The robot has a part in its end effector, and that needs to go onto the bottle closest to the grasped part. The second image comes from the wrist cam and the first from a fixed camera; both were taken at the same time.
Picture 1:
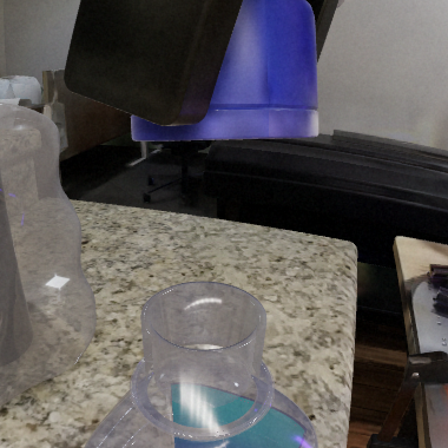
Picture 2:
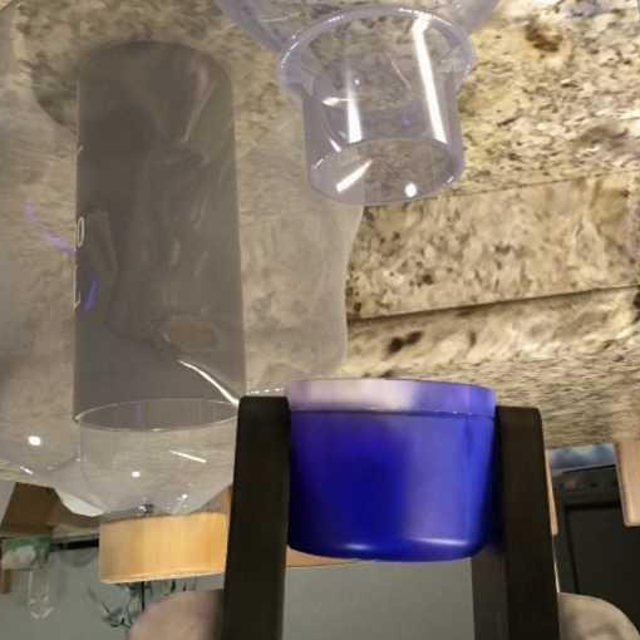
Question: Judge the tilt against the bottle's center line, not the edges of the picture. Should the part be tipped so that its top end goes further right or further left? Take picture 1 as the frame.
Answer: right
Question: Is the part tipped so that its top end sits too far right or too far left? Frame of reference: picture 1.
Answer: left
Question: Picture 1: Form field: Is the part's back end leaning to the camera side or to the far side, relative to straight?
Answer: The back end leans 10° to the far side.
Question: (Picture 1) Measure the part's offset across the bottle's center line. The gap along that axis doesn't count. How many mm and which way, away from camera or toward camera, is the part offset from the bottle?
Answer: 1.9 mm away from the camera.
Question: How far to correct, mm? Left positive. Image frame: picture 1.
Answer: 2.7 mm
